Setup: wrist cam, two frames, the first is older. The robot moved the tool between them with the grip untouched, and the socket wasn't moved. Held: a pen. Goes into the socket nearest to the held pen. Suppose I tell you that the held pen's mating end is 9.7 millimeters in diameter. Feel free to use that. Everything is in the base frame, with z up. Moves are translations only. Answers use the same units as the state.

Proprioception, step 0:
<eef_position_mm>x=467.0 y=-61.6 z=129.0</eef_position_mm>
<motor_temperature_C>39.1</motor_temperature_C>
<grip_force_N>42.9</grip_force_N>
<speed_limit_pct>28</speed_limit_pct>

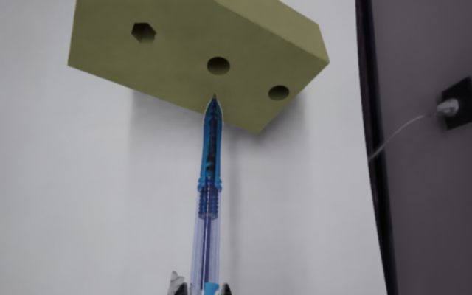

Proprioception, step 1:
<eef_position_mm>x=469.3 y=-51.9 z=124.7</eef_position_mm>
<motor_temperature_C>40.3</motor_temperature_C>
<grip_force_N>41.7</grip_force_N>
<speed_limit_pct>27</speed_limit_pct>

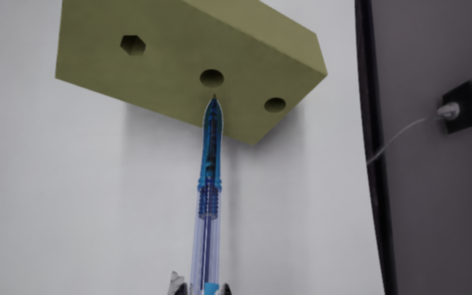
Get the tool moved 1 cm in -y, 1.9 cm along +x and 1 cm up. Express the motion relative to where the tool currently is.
x=19.0 y=-10.0 z=10.0
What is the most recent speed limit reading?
27%
